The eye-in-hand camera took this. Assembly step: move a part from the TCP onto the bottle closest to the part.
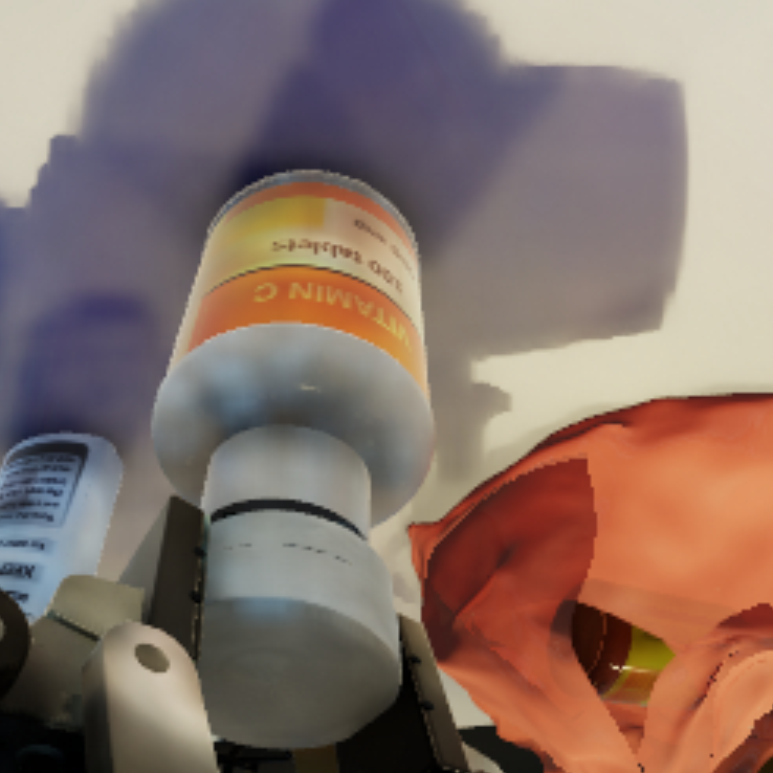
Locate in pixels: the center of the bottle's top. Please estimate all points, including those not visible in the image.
[281, 553]
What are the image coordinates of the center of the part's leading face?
[281, 595]
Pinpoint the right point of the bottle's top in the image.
[369, 561]
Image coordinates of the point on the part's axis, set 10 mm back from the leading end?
[276, 640]
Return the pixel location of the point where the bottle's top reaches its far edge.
[277, 598]
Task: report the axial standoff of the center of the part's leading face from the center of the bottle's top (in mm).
8.5
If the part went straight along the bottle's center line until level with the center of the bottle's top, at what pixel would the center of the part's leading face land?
[284, 555]
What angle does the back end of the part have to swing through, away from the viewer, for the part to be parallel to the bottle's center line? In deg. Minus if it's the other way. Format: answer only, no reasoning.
12
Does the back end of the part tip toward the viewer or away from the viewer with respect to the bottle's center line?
Toward
